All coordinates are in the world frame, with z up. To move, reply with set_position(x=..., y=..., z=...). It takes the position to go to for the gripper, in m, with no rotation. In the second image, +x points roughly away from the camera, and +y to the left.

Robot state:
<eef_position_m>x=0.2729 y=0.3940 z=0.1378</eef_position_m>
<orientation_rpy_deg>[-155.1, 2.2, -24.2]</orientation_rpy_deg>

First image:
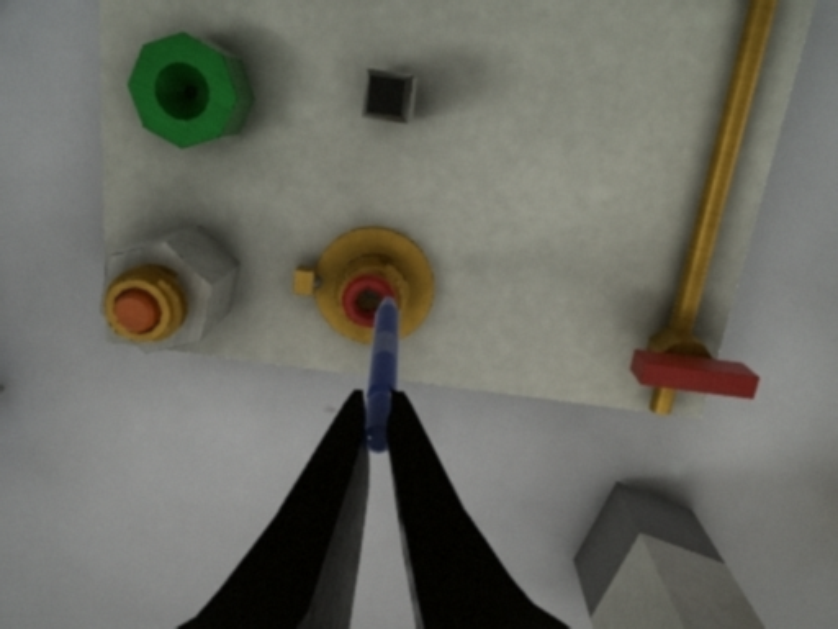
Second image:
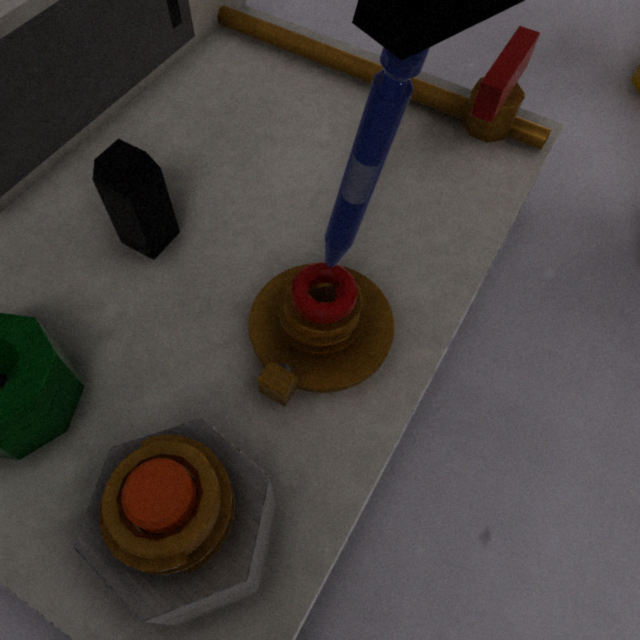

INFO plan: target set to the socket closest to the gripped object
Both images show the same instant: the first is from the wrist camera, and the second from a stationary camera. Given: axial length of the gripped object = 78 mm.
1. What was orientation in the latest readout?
[-155.1, 2.2, -24.2]
